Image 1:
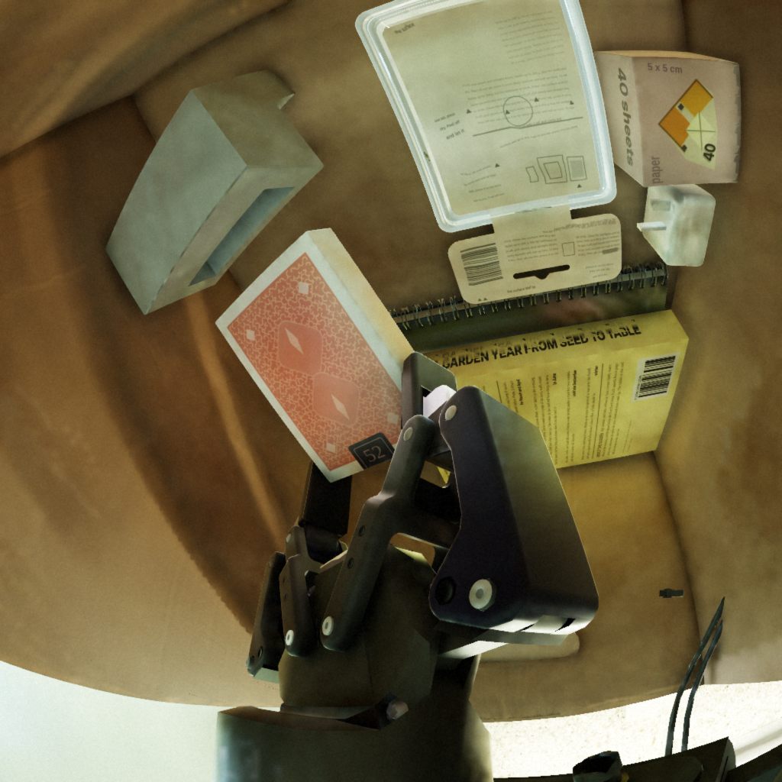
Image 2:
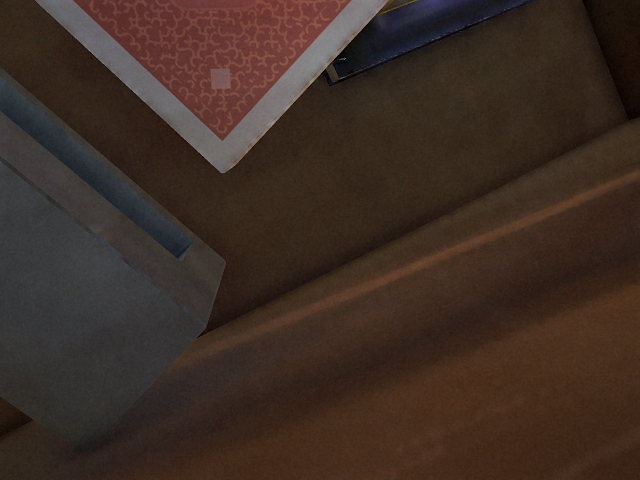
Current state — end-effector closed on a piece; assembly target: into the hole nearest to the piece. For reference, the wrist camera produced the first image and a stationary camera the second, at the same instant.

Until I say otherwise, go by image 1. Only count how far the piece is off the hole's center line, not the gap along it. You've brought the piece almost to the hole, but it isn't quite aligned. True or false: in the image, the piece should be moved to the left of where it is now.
True
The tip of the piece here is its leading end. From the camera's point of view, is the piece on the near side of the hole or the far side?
The near side.
